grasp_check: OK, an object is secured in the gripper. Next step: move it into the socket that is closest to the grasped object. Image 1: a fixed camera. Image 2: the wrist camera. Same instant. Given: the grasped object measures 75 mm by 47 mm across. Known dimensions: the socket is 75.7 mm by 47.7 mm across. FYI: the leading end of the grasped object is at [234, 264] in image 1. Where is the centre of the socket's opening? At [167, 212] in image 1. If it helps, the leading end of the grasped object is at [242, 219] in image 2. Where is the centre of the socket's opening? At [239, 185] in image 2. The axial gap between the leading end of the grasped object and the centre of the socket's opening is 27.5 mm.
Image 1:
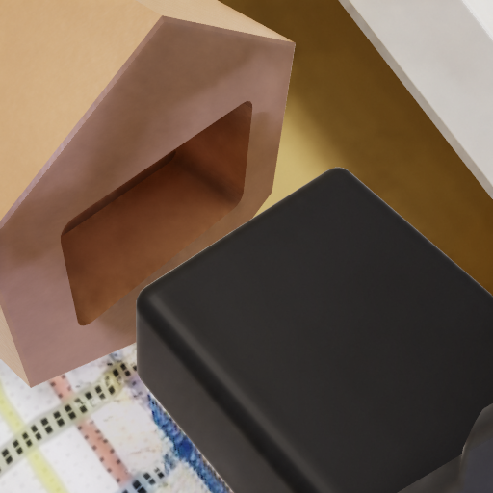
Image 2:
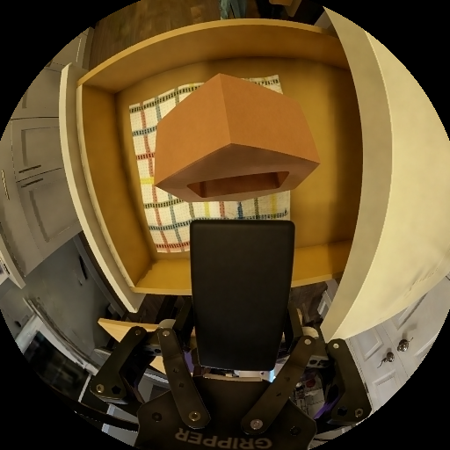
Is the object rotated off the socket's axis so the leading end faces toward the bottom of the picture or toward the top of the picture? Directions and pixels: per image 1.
Up

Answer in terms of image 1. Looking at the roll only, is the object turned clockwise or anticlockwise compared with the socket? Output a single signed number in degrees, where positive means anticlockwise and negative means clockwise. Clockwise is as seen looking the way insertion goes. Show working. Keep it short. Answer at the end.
Across its leading end, its midline runs from [132, 332] to [319, 207]
Matched to the socket, that would run from [132, 331] to [319, 208]
So it's rolled about 1° anticlockwise
=> 1

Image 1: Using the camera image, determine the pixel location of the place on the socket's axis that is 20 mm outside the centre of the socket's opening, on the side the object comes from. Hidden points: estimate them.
[216, 248]

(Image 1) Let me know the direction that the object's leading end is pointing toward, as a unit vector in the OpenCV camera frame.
[-0.66, -0.66, 0.36]

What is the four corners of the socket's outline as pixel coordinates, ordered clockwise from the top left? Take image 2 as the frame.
[184, 184], [291, 170], [279, 188], [202, 198]

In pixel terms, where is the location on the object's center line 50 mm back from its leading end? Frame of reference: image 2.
[241, 279]

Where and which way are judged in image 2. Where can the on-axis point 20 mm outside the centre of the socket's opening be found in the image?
[242, 209]

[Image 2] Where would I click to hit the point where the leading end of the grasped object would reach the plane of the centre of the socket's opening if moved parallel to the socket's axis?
[238, 186]

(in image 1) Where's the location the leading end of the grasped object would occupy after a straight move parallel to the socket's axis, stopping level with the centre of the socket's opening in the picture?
[166, 214]

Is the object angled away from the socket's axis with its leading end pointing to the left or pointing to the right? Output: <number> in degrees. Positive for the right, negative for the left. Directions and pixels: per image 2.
7

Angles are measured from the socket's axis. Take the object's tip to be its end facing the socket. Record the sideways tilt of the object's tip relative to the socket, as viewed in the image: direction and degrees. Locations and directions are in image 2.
Right, 7°

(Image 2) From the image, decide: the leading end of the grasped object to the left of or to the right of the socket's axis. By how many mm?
Left, 0.4 mm
